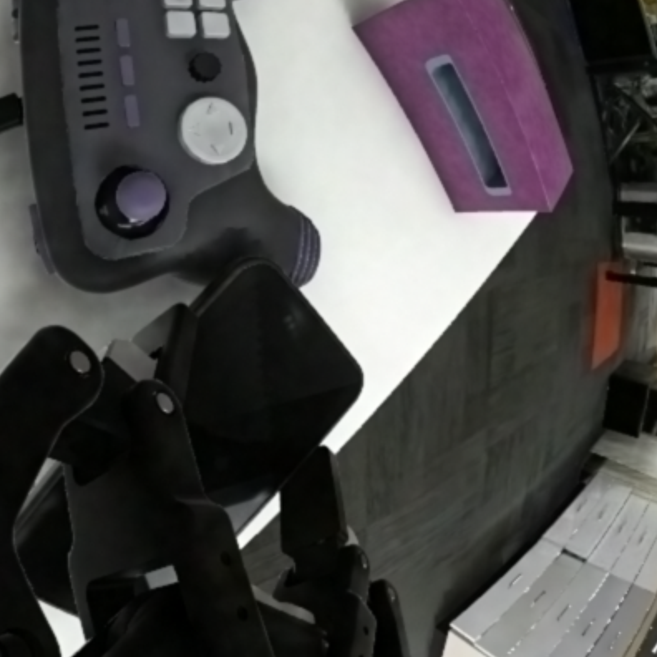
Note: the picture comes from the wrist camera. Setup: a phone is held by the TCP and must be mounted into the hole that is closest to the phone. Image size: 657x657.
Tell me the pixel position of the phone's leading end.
[317, 316]
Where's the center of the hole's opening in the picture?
[471, 128]
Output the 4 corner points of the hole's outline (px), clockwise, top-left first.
[428, 69], [451, 62], [508, 187], [486, 188]
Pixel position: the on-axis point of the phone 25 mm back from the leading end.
[267, 372]
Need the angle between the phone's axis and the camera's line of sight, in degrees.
74°
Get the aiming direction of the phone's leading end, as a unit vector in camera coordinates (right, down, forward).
[0.66, -0.75, 0.09]
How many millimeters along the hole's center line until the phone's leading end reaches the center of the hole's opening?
138.8 mm
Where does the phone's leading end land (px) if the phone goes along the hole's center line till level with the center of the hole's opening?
[487, 128]
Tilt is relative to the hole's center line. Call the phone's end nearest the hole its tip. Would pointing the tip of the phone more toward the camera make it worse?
Yes
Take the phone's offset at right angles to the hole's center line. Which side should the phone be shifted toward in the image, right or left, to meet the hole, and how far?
Left, 5.6 mm
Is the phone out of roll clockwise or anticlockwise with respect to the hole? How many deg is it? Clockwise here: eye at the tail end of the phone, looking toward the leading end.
0°
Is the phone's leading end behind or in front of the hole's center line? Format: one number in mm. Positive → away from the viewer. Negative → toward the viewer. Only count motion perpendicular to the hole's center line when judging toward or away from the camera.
-7.4
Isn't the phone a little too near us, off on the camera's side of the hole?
Yes
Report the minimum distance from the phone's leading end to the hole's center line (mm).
9.3 mm
